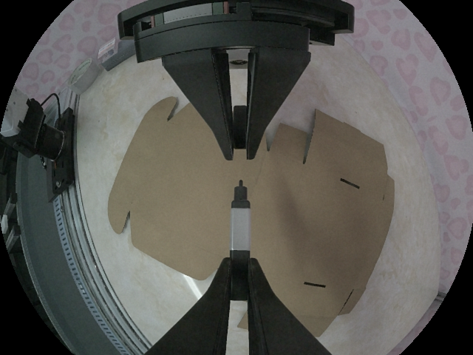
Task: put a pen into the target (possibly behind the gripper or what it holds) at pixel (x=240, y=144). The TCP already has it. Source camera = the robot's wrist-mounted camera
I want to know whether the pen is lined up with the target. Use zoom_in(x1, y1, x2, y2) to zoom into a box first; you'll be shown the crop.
zoom_in(170, 130, 290, 250)
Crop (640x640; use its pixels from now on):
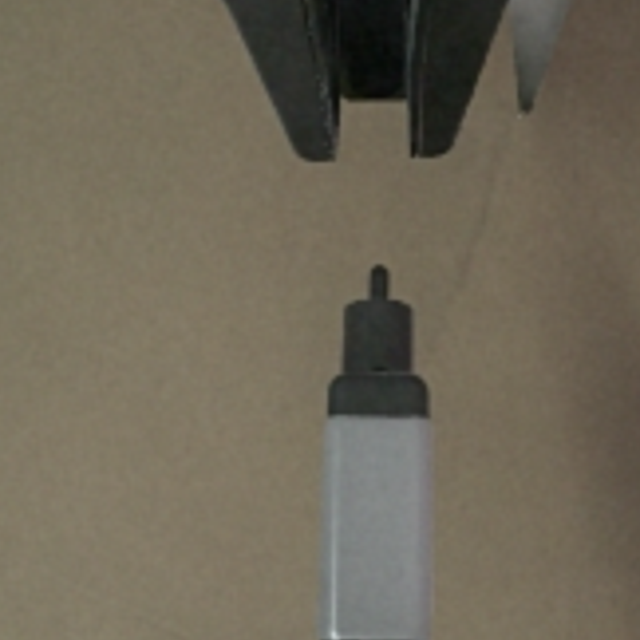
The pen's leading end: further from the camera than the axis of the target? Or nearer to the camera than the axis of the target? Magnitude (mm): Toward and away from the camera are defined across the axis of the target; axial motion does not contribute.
further, 6.9 mm
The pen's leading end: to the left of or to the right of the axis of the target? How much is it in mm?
right, 0.8 mm
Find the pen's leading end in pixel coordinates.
x=379, y=265
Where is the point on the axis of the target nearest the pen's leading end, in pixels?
x=373, y=242
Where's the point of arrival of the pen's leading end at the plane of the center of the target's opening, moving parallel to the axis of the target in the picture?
x=380, y=102
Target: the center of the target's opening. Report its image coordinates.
x=375, y=73
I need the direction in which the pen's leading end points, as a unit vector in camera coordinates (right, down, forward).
[0.02, -0.90, 0.44]
